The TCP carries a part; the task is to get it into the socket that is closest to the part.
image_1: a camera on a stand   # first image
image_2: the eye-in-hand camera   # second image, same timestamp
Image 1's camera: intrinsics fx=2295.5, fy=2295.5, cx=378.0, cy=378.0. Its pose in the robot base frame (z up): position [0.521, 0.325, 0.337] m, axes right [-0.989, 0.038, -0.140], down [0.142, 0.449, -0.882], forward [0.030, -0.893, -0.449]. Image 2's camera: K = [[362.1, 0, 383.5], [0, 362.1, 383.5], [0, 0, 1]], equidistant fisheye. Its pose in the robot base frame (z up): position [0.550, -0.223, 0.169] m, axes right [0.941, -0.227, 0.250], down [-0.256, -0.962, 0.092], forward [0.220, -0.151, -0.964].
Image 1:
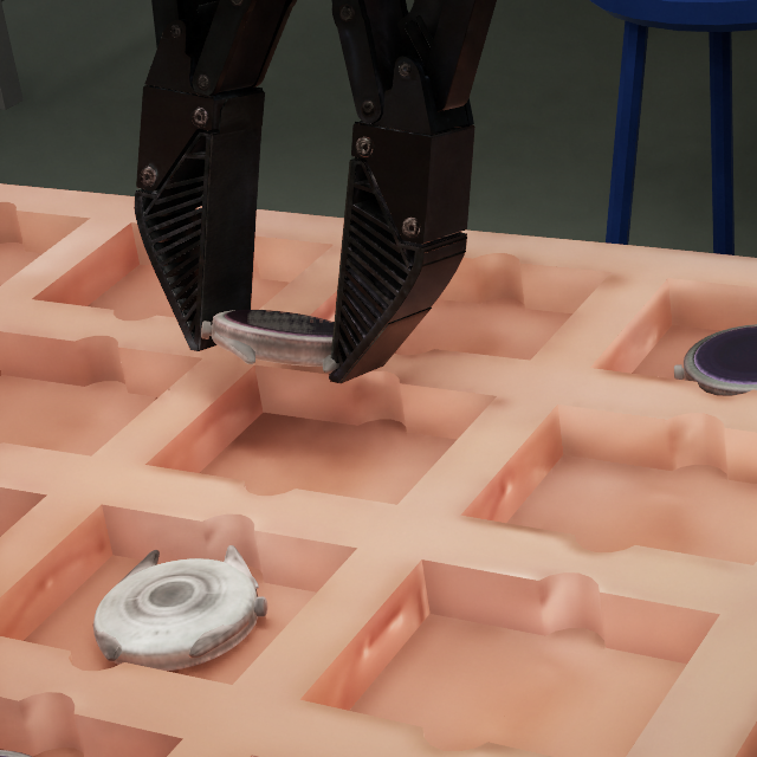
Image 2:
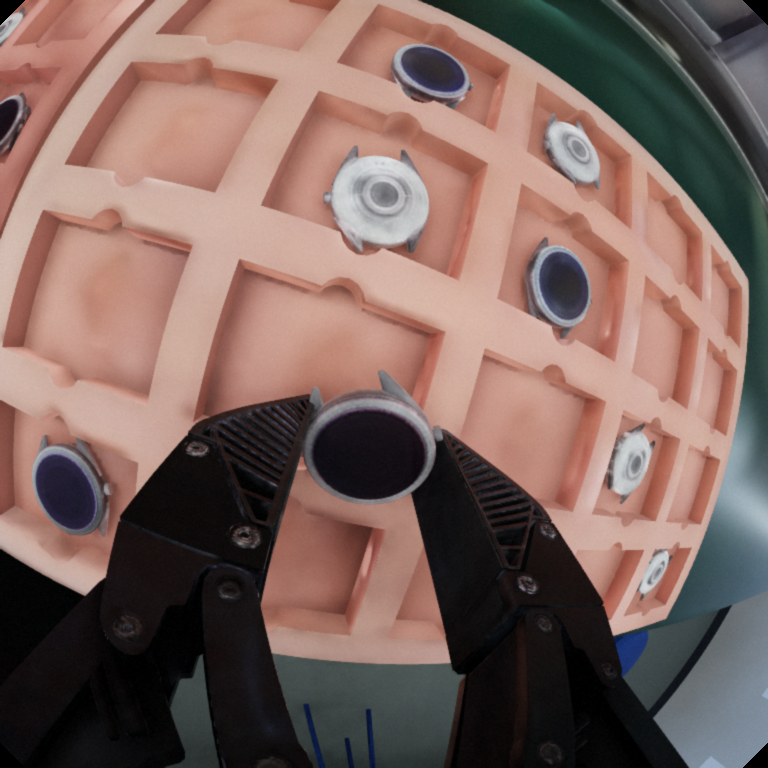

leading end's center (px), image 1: x=282, y=357
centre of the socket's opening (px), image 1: x=322, y=432
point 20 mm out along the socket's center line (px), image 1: x=310, y=367
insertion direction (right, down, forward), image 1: [0.14, 0.88, 0.45]
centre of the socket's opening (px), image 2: x=321, y=375
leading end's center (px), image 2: x=369, y=440
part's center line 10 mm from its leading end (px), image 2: x=369, y=458
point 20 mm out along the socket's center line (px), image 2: x=327, y=379
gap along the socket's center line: 12.7 mm
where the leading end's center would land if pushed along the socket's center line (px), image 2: x=361, y=432
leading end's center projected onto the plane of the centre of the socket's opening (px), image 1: x=289, y=397
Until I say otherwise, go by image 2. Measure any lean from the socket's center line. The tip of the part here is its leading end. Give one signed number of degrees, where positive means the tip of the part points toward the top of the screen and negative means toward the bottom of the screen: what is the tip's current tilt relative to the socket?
19
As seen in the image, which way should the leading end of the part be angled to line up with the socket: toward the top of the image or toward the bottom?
bottom
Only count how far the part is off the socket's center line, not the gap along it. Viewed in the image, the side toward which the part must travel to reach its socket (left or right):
Left
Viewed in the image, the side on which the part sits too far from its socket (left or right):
Right
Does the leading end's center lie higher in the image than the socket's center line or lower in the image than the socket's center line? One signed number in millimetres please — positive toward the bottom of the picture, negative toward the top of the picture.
21.2
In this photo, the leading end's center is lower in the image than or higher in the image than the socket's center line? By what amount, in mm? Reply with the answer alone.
lower, 21.2 mm
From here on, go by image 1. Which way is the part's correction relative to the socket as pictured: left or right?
Right
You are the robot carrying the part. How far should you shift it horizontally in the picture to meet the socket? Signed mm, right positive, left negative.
+7.2 mm
